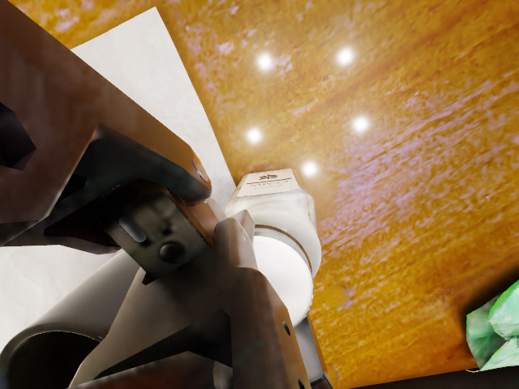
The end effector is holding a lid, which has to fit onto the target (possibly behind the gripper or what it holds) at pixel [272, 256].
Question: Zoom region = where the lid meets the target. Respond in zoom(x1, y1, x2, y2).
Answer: zoom(180, 170, 380, 370)
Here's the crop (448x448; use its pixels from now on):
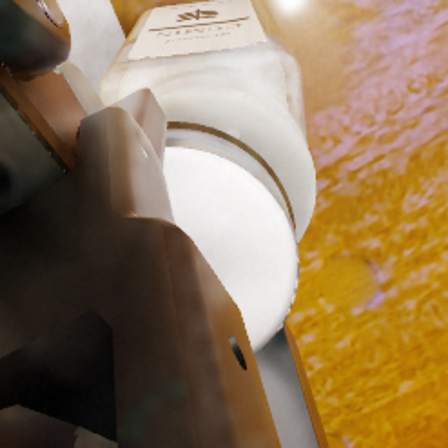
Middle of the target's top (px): [206, 193]
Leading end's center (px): [175, 236]
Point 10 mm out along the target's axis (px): [206, 219]
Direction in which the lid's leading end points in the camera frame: [0.04, -0.15, 0.99]
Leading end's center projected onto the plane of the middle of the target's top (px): [175, 229]
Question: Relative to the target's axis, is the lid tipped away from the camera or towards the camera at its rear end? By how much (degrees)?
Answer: Towards, 5°
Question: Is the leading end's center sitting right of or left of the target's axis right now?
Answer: Left
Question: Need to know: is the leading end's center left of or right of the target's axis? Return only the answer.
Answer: Left
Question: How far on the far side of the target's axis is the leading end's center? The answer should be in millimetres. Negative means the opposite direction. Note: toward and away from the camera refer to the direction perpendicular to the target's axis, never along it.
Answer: +8
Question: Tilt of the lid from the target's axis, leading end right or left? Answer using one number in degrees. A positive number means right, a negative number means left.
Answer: 0
